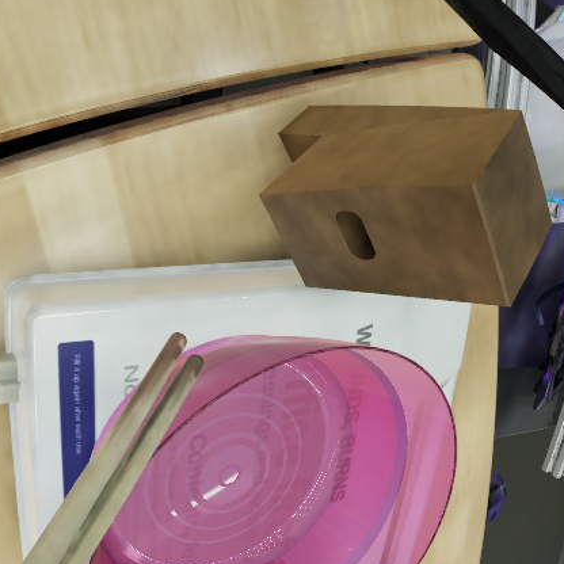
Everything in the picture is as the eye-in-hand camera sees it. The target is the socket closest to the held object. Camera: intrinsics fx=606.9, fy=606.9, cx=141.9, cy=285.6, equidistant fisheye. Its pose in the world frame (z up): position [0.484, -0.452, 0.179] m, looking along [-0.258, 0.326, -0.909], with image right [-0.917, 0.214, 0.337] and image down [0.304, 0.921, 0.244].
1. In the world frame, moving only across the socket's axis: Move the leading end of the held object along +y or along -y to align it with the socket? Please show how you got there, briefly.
Move right ≈ 10.2 mm, along [-0.40, 0.73, 0.56]
Move farther from the camera ≈ 0.7 mm, along [0.01, 0.61, -0.79]
y: 10.2 × 0.73 + 0.7 × 0.61 = 7.9 mm
=> +y
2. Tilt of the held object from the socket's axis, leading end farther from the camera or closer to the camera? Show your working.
If it were straight, the held object would be seen about 69° from end-on
It's seen about 60° from end-on
Its rear end leans 69 - 60 = 9° closer to the camera, so its leading end points farther from the camera
=> farther
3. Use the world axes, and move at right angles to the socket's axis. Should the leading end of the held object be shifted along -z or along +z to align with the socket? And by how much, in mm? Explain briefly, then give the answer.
Move right ≈ 10.2 mm, along [-0.40, 0.73, 0.56]
Move farther from the camera ≈ 0.7 mm, along [0.01, 0.61, -0.79]
z: 10.2 × 0.56 + 0.7 × -0.79 = 5.2 mm
=> 5.2 mm +z
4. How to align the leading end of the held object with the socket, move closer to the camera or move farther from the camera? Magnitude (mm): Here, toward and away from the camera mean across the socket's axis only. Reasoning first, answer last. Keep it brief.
Leading end at (189, 346), socket at (355, 235)
Gap along the axis ≈ 52.3 mm
Pushed straight in, it lands at (327, 206)
Its miss has a component of 1.7 px closer to the camera
Scale that way ≈ 2.49 px/mm
Offset = 1.7 / 2.49 = 0.7 mm
=> 0.7 mm farther
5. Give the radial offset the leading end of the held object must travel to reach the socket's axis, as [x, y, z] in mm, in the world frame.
[-4.0, 7.9, 5.1]
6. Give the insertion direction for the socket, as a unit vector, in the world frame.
[-0.92, -0.31, -0.25]
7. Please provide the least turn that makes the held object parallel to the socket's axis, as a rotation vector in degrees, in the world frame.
[-4, 15, -5]
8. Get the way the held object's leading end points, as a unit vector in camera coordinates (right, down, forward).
[0.49, -0.69, 0.54]
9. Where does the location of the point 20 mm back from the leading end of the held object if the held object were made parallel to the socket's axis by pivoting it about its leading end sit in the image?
(123, 412)
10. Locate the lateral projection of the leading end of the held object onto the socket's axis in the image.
(223, 381)
